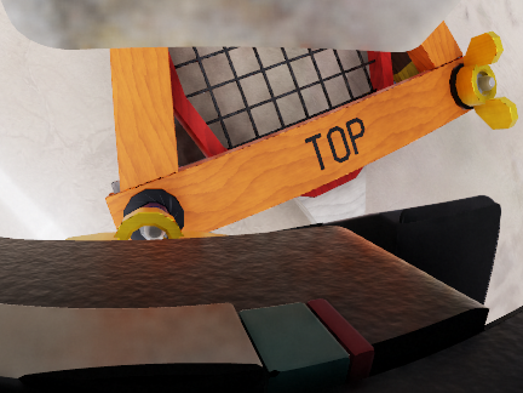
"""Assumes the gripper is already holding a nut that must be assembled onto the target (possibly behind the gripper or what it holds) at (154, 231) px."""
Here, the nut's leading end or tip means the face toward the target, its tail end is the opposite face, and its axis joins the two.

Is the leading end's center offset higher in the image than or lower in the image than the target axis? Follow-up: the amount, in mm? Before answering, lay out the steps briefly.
Leading end at [148, 239], target at [154, 231]
Gap along the axis ≈ 10.1 mm
Pushed straight on, it lands at [149, 232]
Its miss has a component of 1.1 px toward the bottom of the picture
Scale that way ≈ 2.63 px/mm
Offset = 1.1 / 2.63 = 0.4 mm
Final answer: lower, 0.4 mm

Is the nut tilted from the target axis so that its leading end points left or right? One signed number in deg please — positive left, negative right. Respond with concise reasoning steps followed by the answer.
Leading end at [148, 239]
10 mm back along its center line: [149, 245]
If it were straight, that would be at [148, 247]
The difference has a component of 0.3 px right
At about 3.19 px/mm, that's 0.3 / 3.19 = 0.1 mm
Its tail end leans asin(0.1 / 10) = 1° that way, so its leading end points left
Final answer: 1

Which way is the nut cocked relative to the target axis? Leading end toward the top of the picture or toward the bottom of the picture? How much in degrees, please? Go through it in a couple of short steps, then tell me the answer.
Leading end at [148, 239]
10 mm back along its center line: [149, 245]
If it were straight, that would be at [148, 247]
The difference has a component of 2.1 px toward the top of the picture
At about 3.03 px/mm, that's 2.1 / 3.03 = 0.7 mm
Its tail end leans asin(0.7 / 10) = 4° that way, so its leading end points toward the bottom of the picture
Final answer: down, 4 degrees

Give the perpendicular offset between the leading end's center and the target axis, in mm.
2.2 mm
